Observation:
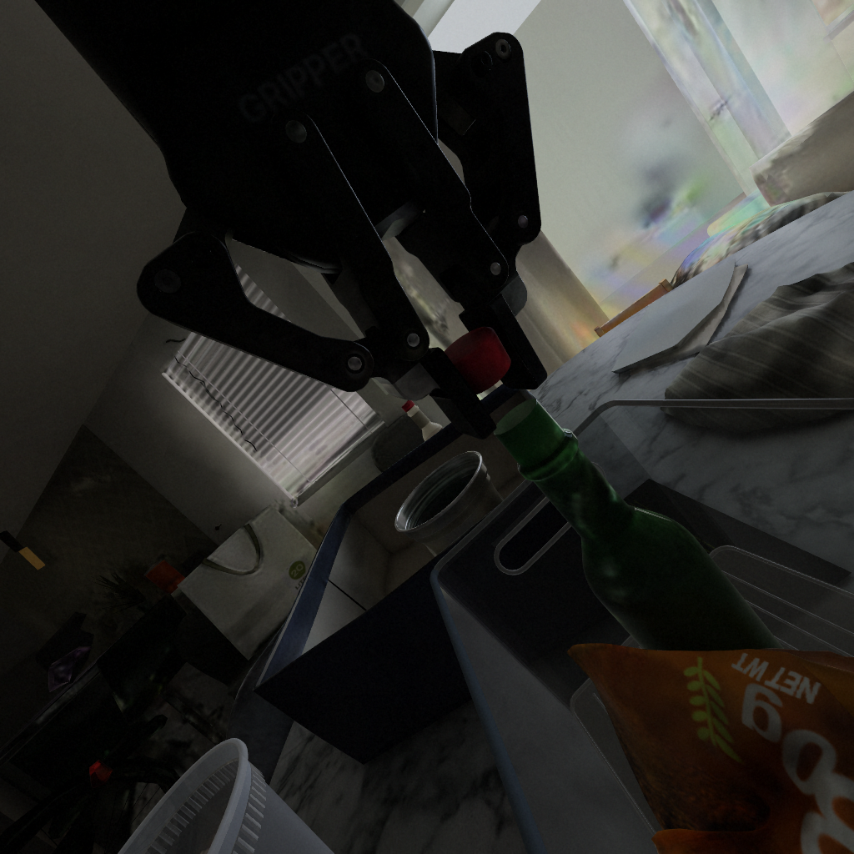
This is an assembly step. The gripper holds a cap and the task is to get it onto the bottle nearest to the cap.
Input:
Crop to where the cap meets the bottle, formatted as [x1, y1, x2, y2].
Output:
[410, 310, 570, 470]
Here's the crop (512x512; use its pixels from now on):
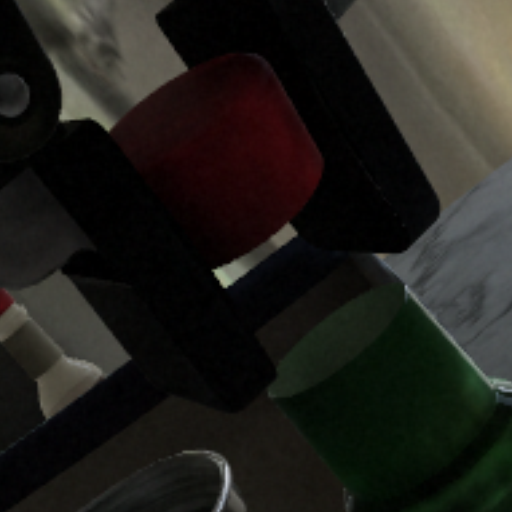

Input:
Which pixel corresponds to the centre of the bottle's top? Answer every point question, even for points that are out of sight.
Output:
(334, 340)

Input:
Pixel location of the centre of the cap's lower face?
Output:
(231, 210)

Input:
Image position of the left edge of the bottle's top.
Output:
(266, 394)

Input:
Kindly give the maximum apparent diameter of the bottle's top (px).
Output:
175 px

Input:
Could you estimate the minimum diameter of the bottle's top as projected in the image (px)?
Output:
50 px

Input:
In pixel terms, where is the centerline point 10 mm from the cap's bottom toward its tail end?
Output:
(187, 143)

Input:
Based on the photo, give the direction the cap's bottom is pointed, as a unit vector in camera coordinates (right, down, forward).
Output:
[0.57, 0.70, 0.43]

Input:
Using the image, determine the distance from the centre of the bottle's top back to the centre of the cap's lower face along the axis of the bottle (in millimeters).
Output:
20.8 mm

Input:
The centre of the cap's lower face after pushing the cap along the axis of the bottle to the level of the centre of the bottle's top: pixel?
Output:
(342, 340)

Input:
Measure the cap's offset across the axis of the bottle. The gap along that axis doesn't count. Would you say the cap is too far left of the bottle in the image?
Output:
No

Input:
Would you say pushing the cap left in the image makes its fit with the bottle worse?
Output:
No

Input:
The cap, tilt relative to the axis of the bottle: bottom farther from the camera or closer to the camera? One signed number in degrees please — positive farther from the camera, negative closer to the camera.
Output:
16

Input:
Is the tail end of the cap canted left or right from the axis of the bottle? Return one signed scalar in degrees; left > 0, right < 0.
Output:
-6

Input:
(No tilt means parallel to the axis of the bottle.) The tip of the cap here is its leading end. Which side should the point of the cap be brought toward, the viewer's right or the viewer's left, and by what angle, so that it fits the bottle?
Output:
The viewer's right, 6°

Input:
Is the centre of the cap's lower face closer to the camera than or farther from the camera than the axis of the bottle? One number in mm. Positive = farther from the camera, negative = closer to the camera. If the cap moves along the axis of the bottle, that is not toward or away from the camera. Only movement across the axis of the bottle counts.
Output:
-2.2

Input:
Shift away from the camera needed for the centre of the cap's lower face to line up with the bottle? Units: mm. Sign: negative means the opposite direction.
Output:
2.2
